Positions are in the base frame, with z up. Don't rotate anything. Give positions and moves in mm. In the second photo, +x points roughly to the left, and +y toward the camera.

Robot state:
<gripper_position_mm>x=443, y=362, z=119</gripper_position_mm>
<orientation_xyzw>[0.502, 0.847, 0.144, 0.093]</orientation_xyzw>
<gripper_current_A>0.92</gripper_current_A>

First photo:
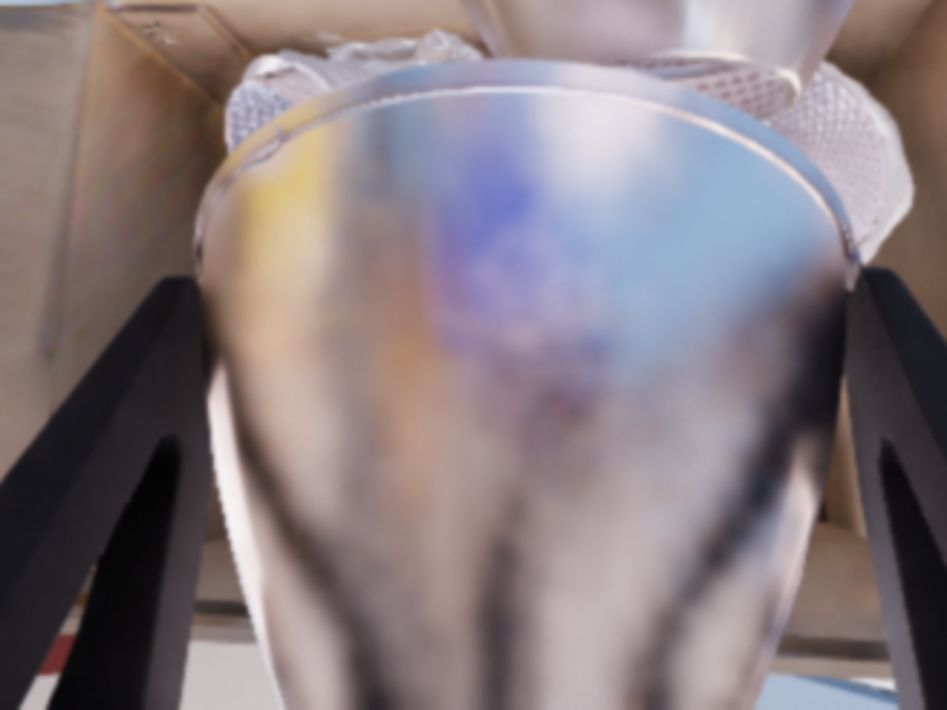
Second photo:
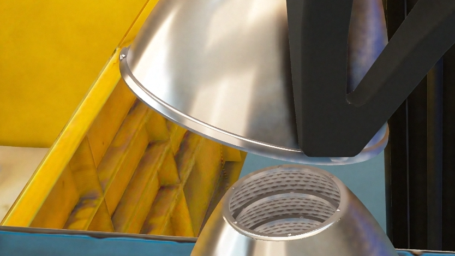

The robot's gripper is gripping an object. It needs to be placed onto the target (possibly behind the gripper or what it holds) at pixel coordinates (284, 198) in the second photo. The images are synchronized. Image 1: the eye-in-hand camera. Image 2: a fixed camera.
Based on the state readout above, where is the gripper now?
x=443, y=362, z=119

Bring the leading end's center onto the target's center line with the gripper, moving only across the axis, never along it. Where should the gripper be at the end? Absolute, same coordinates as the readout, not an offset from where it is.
x=436, y=378, z=119
